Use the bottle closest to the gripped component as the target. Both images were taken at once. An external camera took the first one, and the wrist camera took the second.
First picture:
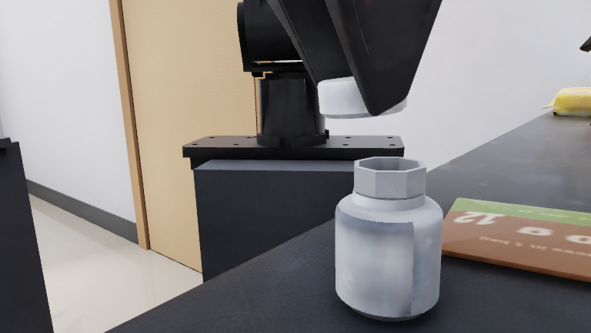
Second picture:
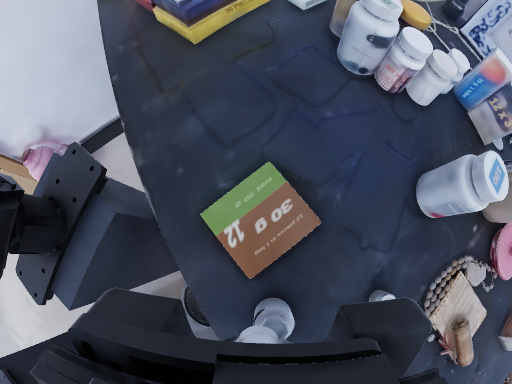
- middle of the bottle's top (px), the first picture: (388, 163)
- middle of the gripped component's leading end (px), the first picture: (363, 113)
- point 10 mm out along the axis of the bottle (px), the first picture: (389, 130)
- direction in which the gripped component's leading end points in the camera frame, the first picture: [0.11, 0.97, 0.23]
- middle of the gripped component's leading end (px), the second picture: (258, 342)
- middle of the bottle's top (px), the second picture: (275, 331)
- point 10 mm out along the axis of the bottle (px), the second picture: (276, 336)
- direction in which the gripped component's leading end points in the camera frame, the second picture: [0.03, 0.11, 0.99]
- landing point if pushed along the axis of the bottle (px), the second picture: (258, 333)
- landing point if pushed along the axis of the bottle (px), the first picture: (362, 157)
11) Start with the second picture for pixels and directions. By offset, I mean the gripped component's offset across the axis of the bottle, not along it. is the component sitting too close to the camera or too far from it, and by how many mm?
too far from the camera, 1 mm
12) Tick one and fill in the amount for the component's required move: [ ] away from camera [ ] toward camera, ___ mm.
Toward camera, 1 mm
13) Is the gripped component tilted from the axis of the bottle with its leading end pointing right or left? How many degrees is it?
right, 2 degrees
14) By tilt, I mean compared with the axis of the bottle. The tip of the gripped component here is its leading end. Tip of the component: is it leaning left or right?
Right.
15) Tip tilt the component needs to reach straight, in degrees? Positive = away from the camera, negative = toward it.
+4°
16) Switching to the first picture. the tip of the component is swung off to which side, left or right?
right
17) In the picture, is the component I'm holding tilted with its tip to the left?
No
